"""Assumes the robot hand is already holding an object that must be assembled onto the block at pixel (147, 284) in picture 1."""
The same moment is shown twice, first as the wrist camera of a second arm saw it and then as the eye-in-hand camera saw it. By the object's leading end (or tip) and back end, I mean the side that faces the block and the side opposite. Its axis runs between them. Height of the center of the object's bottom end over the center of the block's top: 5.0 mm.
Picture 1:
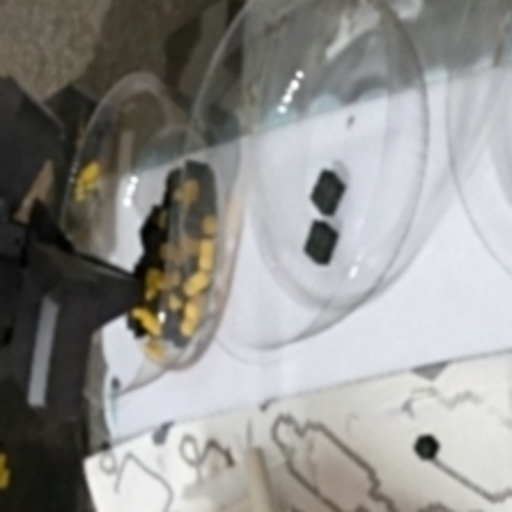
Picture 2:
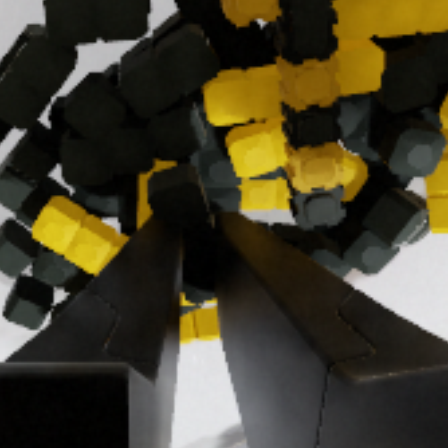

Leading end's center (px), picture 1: (143, 286)
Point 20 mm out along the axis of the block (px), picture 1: (119, 282)
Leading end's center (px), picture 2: (189, 224)
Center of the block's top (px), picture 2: (159, 212)
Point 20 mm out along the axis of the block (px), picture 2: (164, 278)
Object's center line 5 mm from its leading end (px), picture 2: (191, 241)
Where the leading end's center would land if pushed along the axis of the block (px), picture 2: (187, 210)
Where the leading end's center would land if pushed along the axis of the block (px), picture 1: (150, 286)
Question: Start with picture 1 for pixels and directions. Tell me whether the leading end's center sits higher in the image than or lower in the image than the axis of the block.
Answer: Lower
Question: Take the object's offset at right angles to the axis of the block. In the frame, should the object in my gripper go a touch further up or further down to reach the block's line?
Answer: up
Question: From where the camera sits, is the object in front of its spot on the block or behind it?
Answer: in front
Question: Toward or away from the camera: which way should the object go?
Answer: Away from the camera
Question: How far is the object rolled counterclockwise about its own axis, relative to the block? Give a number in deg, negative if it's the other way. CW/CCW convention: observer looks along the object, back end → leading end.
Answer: 20
